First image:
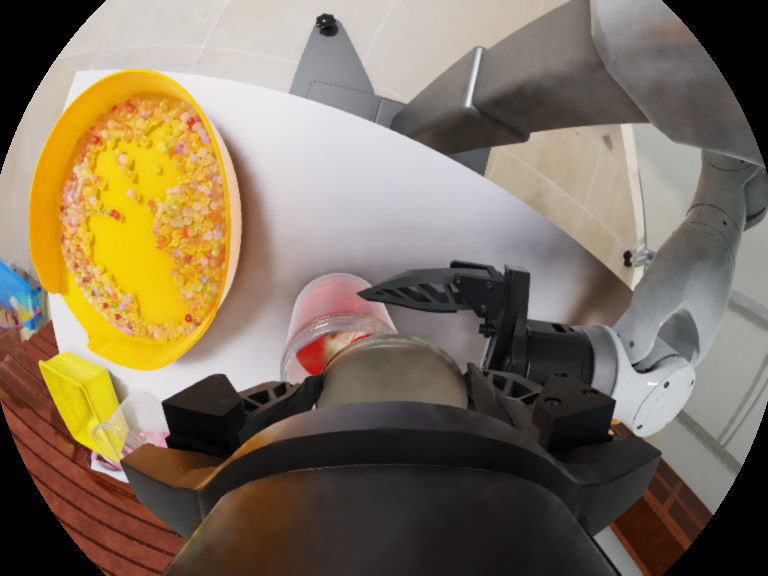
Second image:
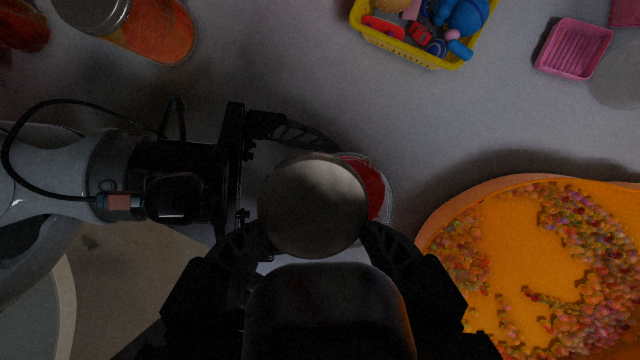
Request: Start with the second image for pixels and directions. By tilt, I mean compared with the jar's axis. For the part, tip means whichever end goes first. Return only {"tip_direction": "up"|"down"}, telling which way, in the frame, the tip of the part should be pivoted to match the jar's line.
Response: {"tip_direction": "down"}
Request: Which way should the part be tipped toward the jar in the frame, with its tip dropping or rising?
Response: dropping
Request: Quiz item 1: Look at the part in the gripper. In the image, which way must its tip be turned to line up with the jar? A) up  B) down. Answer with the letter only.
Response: B
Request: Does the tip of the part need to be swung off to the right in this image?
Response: Yes.
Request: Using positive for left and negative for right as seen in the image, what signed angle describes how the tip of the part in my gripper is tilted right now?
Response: 12°
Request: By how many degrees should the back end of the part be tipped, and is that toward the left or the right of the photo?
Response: 12°, toward the left.
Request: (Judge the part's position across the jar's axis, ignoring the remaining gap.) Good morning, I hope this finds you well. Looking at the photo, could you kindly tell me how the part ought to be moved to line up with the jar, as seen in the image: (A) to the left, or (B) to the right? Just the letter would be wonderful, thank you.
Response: B
